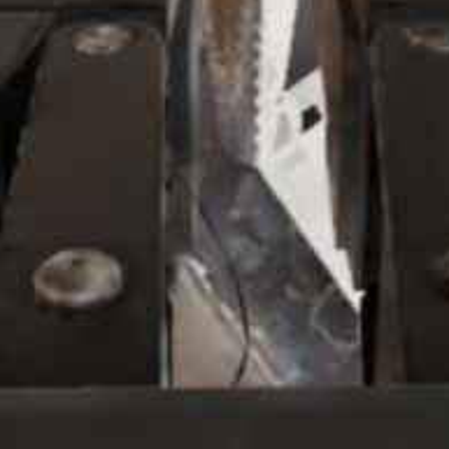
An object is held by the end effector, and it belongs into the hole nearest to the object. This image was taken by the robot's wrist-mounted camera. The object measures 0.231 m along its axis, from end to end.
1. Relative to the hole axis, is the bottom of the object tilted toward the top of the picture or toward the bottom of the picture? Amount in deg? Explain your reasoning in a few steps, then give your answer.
Bottom at [248, 135]
50 mm back along its center line: [248, 107]
If it were straight, that would be at [247, 120]
The difference has a component of 13.1 px toward the top of the picture
At about 4.17 px/mm, that's 13.1 / 4.17 = 3.1 mm
Its rear end leans asin(3.1 / 50) = 4° that way, so its bottom points toward the bottom of the picture
=> 4 degrees down
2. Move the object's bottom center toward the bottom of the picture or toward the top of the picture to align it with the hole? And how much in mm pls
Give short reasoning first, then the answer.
Bottom at [248, 135], hole at [266, 122]
Gap along the axis ≈ 4.8 mm
Pushed straight in, it lands at [248, 136]
Its miss has a component of 13.8 px toward the bottom of the picture
Scale that way ≈ 3.54 px/mm
Offset = 13.8 / 3.54 = 3.9 mm
=> 3.9 mm up
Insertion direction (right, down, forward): [0.00, 0.20, 0.98]
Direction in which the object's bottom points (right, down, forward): [-0.01, 0.26, 0.96]
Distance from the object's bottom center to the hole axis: 6.3 mm
